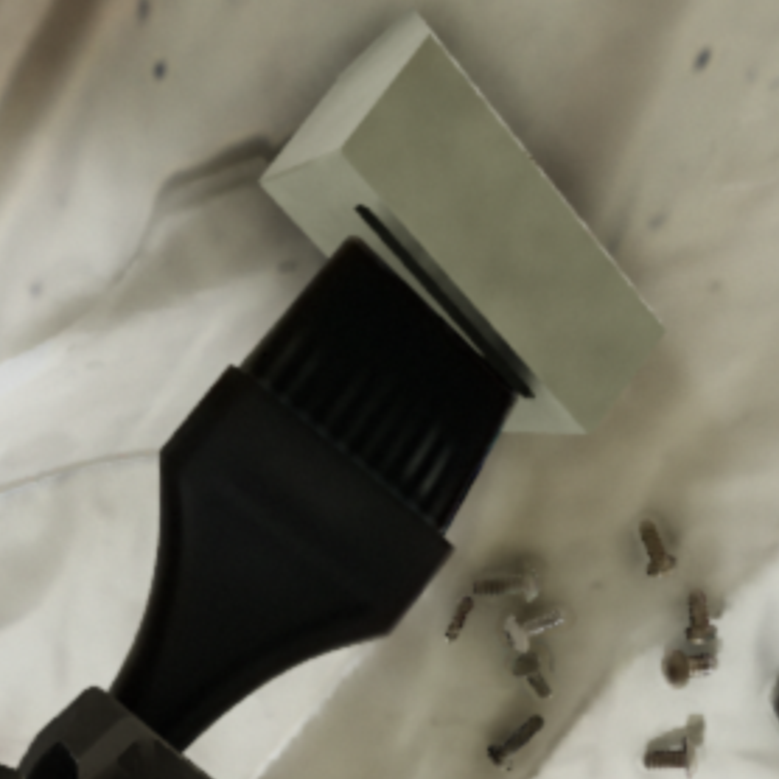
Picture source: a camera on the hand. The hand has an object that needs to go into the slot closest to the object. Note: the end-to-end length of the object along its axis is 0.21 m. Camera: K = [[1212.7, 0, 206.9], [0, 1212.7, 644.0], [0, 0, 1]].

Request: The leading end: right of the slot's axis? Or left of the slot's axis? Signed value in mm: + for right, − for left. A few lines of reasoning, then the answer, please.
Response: Leading end at x=441, y=316, slot at x=448, y=306
Gap along the axis ≈ 2.0 mm
Pushed straight in, it lands at x=448, y=307
Its miss has a component of 0.7 px right
Scale that way ≈ 6.09 px/mm
Offset = 0.7 / 6.09 = 0.1 mm
Answer: 0.1
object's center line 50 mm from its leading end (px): x=260, y=562
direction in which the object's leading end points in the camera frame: [0.59, -0.81, 0.00]
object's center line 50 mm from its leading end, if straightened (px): x=261, y=557
